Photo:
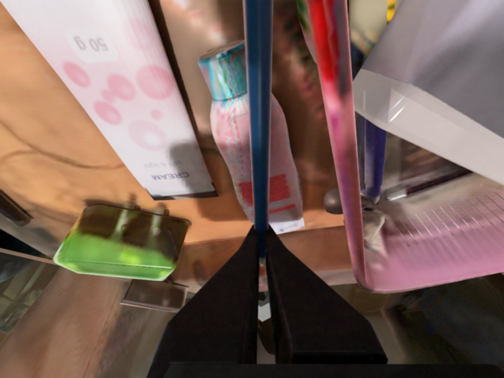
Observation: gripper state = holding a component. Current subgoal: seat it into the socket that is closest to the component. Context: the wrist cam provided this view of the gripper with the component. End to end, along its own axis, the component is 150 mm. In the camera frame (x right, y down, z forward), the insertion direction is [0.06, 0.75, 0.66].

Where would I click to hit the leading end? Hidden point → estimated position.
(261, 268)
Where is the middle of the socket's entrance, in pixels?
(261, 295)
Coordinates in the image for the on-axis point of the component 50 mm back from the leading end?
(261, 219)
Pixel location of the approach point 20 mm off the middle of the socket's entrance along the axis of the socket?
(261, 286)
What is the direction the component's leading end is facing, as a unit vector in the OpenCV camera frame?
[0.04, 0.79, 0.61]
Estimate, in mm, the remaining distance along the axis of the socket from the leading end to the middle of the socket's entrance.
54.3 mm
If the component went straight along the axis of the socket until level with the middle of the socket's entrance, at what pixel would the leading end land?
(263, 297)
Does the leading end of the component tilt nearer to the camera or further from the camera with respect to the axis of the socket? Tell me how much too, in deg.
Nearer, 3°
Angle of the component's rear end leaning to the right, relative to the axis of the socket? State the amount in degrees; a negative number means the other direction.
1
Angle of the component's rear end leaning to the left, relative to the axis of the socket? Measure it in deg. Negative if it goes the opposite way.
-1
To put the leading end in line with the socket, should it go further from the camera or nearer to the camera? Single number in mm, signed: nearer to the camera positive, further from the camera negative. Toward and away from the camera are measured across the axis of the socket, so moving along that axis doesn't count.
-1.7
